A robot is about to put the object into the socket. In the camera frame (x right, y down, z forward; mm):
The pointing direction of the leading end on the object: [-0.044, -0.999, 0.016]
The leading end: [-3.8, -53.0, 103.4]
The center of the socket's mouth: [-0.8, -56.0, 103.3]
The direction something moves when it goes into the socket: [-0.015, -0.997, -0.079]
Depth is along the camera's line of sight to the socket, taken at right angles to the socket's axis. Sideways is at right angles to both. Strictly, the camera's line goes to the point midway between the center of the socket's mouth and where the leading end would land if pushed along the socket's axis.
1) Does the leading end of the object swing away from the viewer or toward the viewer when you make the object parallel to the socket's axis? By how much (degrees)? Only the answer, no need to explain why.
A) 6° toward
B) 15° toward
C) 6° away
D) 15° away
A
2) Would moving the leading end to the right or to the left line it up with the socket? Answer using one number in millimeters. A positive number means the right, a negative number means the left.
3
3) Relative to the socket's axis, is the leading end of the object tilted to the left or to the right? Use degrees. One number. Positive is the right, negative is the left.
-2
